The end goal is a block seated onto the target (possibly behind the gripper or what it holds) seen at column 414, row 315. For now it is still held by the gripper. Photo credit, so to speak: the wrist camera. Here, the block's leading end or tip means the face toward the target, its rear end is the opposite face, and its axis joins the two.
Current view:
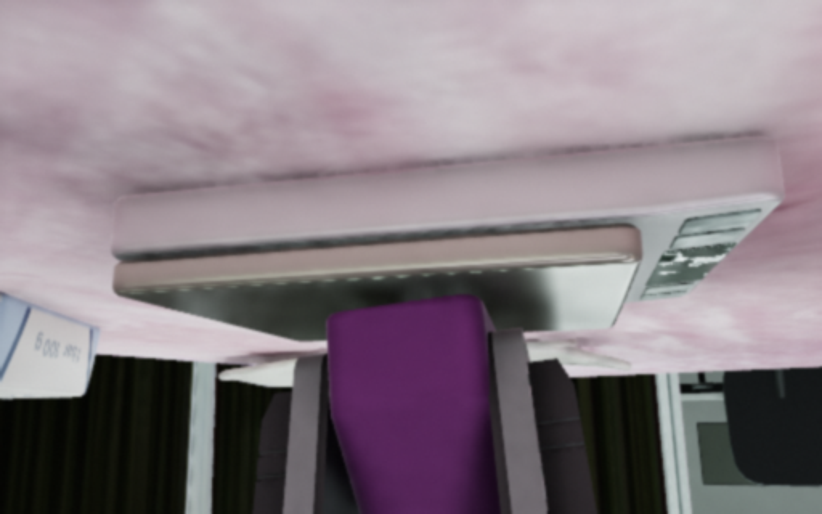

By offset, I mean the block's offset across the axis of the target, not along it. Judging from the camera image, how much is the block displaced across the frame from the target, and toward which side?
3.8 mm toward the right

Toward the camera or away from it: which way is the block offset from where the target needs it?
Toward

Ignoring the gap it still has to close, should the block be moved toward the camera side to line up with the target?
No

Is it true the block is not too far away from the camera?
Yes

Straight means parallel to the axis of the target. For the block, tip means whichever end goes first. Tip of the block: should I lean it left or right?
Right.

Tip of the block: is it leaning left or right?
Left.

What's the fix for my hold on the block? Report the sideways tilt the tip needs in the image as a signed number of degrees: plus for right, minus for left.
4°

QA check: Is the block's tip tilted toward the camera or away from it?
The tip is tilted 7° away from the camera.

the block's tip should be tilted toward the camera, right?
yes

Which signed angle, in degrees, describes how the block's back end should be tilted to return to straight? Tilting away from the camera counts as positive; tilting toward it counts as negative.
+7°
